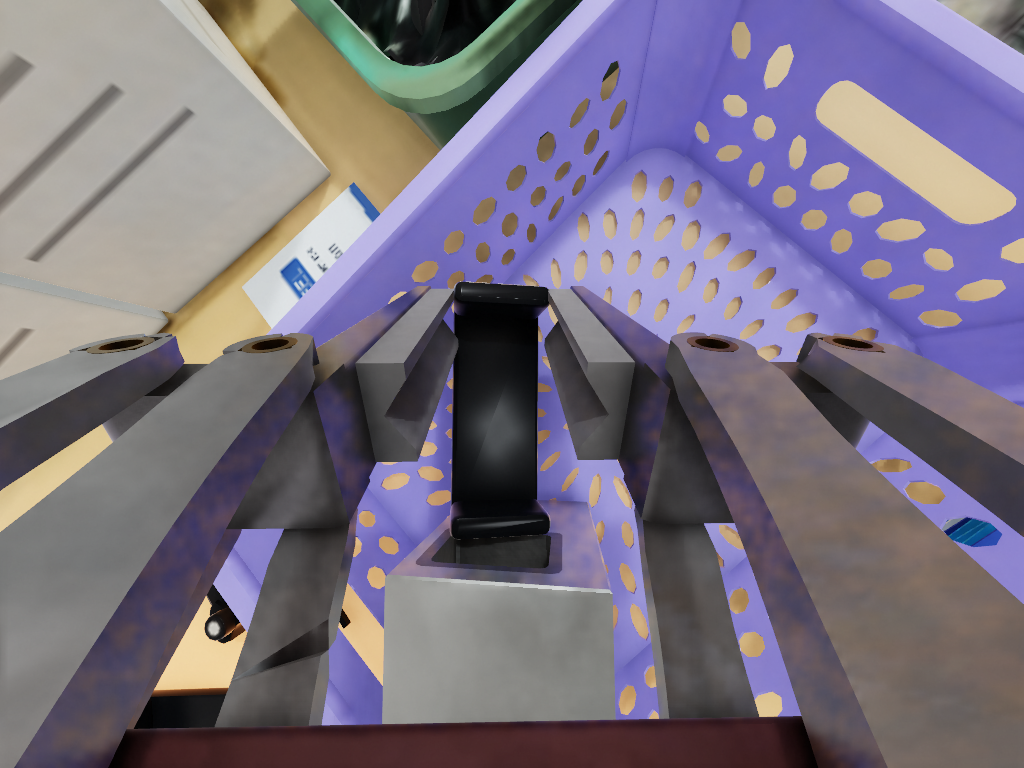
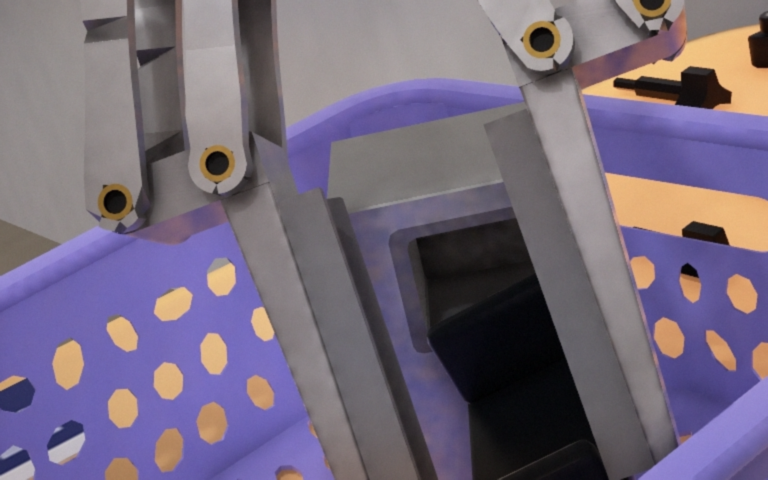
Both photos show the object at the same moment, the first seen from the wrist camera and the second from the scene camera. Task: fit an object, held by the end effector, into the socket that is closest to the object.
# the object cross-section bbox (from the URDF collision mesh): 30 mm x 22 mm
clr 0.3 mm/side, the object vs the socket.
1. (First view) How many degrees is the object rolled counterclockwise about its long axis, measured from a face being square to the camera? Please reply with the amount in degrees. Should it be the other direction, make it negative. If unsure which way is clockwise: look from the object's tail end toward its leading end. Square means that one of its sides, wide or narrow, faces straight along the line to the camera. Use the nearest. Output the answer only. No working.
7.0

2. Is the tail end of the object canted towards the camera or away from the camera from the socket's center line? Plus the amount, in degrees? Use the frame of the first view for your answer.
Towards, 1.0°

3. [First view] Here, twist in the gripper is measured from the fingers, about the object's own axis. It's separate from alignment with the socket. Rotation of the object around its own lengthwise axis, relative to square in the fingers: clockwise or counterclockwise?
Counterclockwise

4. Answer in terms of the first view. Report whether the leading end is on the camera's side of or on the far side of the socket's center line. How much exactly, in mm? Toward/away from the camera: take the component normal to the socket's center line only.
Far side, 13 mm

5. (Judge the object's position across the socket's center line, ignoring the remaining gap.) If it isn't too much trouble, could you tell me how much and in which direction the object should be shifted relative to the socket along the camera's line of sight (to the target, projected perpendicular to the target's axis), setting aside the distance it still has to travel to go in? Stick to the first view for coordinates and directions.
13 mm toward the camera

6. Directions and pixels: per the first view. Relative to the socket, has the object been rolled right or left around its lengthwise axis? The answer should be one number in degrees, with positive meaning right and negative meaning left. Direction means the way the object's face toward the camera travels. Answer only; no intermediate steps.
17.5

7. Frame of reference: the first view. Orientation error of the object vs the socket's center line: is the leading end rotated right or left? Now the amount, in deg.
Left, 0.6°
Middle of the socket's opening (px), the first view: (495, 547)
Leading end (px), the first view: (497, 526)
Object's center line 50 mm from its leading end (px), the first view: (498, 371)
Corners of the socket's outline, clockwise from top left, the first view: (455, 530), (551, 535), (548, 569), (428, 561)
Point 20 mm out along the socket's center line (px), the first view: (495, 475)
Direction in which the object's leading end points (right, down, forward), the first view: [-0.01, 1.00, -0.05]
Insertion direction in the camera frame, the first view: [0.01, 1.00, -0.07]
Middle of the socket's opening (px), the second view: (493, 276)
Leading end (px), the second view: (515, 336)
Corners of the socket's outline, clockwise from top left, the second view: (405, 240), (559, 208), (579, 311), (429, 341)
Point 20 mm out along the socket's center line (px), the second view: (499, 320)
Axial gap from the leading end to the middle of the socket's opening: 1 mm
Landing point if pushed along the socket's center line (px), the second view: (515, 333)
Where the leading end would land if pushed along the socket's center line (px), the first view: (497, 530)

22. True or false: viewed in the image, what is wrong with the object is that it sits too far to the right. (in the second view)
True
